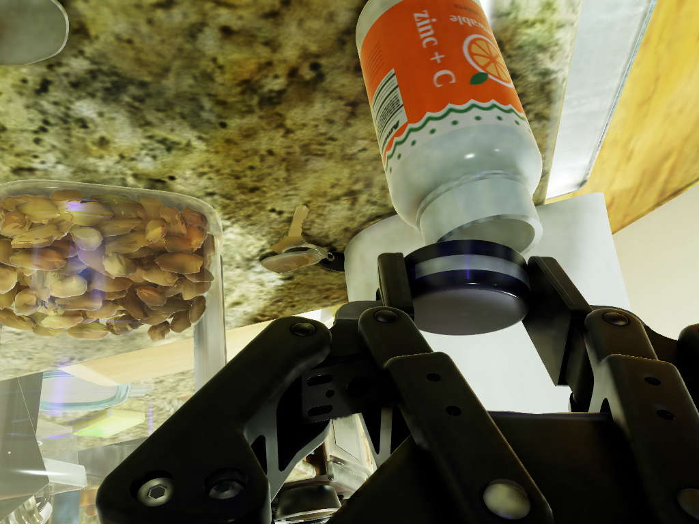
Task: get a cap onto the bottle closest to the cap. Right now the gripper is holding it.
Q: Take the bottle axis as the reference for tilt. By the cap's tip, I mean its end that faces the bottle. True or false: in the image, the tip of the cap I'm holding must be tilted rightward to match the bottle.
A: False

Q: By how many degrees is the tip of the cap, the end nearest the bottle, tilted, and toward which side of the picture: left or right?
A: 11° to the right
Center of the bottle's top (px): x=484, y=246
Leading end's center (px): x=460, y=270
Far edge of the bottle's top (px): x=490, y=270
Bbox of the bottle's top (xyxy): [427, 213, 542, 274]
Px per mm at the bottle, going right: 3.3
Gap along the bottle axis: 5 mm
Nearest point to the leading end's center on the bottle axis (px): x=489, y=261
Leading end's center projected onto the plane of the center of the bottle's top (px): x=456, y=255
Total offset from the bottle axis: 9 mm
